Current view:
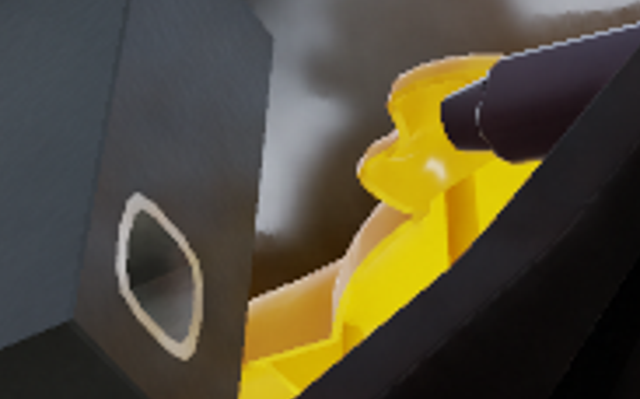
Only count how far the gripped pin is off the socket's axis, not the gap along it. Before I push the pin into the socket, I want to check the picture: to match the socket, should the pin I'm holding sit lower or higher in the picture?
lower

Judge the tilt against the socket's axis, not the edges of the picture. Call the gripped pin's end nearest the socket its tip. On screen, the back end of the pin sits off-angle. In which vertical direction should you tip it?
Up

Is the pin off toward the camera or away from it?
toward

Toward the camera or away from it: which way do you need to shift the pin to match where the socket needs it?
Away

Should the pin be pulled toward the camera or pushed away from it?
pushed

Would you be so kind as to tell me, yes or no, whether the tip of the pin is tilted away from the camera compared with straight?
Yes
